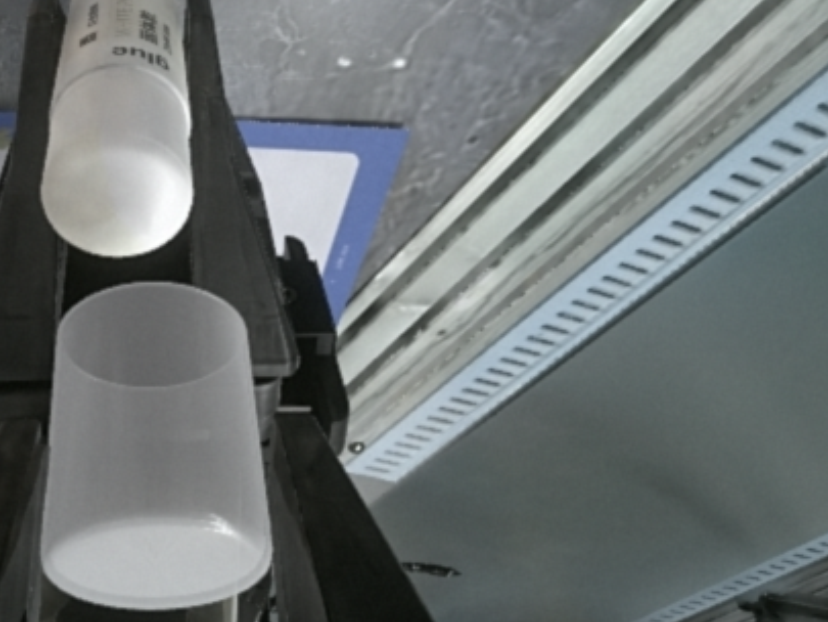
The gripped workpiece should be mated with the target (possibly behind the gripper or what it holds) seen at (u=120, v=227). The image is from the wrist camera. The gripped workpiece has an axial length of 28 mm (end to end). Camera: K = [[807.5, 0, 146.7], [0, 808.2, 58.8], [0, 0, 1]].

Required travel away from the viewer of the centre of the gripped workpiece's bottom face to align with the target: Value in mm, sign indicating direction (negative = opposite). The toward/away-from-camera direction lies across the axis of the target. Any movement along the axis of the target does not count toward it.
-2
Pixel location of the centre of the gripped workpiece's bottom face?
[151, 339]
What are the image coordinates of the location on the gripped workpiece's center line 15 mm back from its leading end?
[154, 450]
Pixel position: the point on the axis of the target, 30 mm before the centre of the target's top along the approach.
[118, 419]
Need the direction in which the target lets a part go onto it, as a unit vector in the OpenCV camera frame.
[-0.02, -0.62, 0.79]
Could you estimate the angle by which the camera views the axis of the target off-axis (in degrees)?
50
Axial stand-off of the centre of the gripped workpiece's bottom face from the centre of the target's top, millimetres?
18 mm
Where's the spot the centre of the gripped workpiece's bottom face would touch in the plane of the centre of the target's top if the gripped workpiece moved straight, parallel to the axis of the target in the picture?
[149, 234]
